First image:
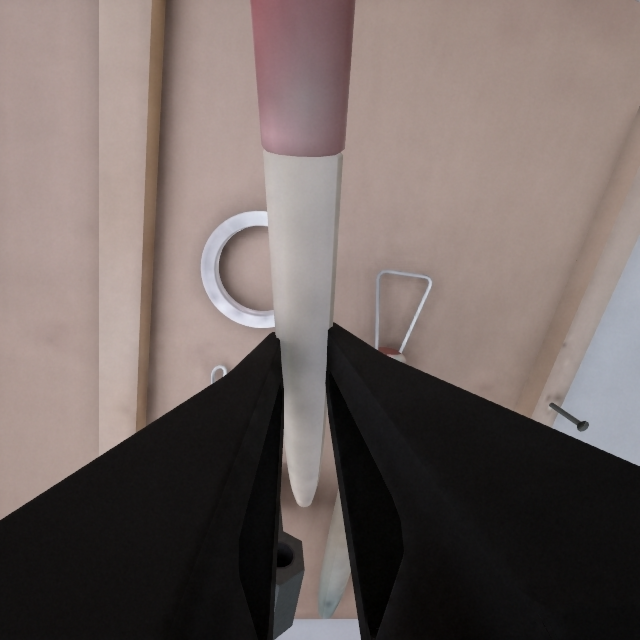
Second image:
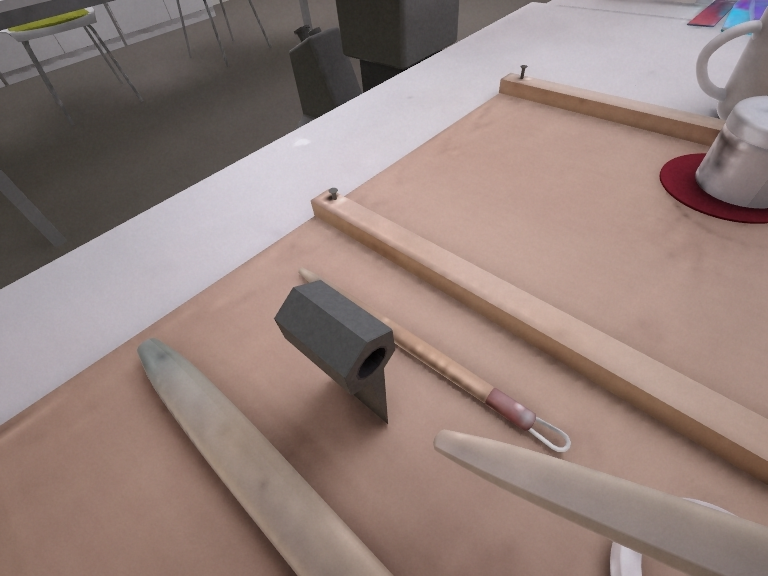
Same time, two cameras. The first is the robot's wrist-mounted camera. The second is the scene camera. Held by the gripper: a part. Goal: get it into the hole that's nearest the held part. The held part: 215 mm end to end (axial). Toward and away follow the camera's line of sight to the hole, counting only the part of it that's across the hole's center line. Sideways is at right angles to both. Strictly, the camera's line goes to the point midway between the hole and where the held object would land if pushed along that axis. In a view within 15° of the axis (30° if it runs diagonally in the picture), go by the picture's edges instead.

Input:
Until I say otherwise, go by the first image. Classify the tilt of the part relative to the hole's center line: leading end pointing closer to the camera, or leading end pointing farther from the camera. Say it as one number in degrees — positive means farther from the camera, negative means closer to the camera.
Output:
23
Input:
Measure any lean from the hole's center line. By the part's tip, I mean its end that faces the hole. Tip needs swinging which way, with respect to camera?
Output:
Toward the camera.
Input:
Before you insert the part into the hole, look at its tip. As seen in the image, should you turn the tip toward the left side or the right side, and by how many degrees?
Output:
The left side, 6 degrees
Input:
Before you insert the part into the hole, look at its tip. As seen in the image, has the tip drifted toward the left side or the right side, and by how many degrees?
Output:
The right side, 6 degrees
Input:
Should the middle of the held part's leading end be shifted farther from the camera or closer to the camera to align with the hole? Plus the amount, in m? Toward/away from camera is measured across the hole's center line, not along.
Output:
0.0009 m closer
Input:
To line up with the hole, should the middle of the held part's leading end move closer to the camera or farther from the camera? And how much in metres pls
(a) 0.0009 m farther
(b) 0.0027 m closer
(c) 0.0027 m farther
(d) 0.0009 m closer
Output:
d
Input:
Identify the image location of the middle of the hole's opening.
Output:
x=278, y=554
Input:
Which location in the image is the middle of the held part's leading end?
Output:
x=304, y=501
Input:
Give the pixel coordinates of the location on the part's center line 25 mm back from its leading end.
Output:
x=303, y=476
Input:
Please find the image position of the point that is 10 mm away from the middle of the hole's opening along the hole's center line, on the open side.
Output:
x=281, y=539
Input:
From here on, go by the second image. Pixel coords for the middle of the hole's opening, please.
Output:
x=372, y=362
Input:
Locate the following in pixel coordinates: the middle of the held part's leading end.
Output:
x=437, y=439
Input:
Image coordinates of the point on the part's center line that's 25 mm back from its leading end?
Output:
x=514, y=468
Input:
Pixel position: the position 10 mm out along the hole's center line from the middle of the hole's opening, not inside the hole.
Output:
x=392, y=378
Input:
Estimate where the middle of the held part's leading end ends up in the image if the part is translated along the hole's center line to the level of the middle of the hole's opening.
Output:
x=358, y=375
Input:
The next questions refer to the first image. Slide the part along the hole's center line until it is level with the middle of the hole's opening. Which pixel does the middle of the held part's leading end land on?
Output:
x=292, y=556
